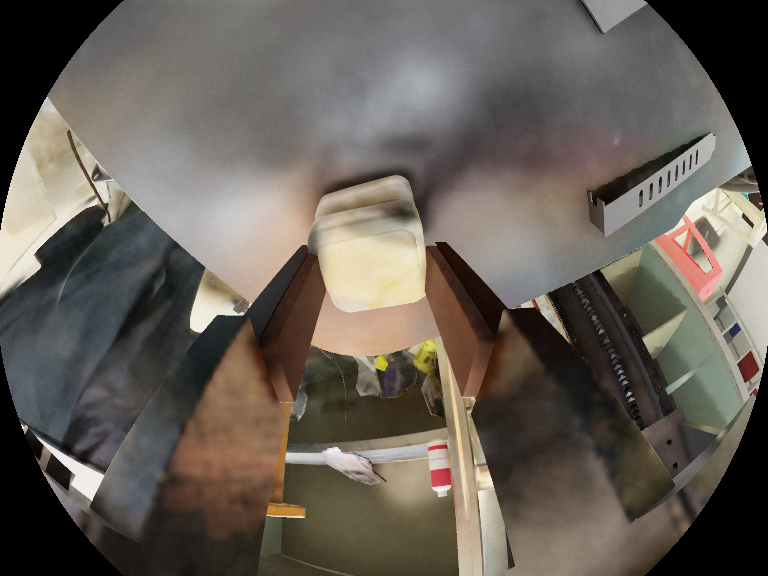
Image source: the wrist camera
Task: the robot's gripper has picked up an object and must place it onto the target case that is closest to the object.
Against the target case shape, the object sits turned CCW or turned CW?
CW
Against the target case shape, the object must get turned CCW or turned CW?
CCW
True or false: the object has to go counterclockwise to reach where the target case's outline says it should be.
True.
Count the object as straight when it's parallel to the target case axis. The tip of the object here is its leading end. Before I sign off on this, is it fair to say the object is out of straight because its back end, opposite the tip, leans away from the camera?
No
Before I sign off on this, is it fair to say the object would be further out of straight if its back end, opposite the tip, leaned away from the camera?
No
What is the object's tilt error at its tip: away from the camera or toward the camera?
The tip is off by 3° away from the camera.
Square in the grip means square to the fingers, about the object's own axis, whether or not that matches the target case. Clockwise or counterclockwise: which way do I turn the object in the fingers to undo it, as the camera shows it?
clockwise
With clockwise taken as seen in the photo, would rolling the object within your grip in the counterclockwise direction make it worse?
Yes
